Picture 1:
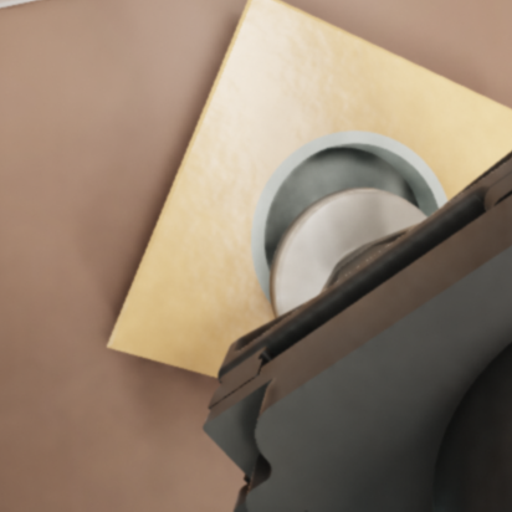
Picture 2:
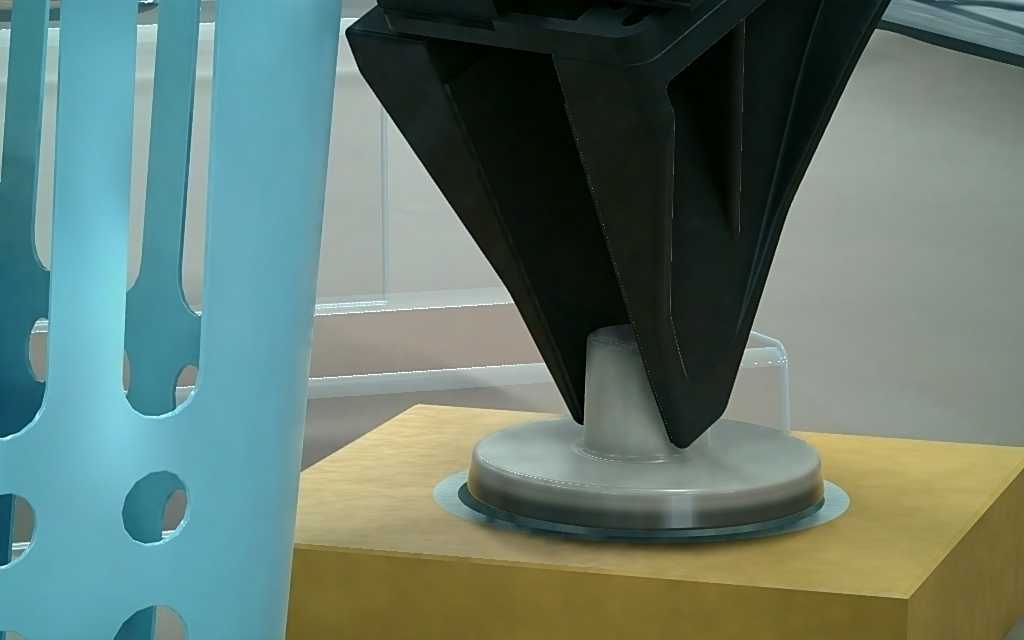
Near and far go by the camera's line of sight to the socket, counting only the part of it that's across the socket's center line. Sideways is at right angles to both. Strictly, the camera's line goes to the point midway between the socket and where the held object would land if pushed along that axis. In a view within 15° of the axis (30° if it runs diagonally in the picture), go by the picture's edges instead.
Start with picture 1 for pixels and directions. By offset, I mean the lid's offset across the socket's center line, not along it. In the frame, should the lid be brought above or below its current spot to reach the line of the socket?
Above
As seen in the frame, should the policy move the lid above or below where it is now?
Above
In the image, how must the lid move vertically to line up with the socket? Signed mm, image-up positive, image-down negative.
+13.1 mm
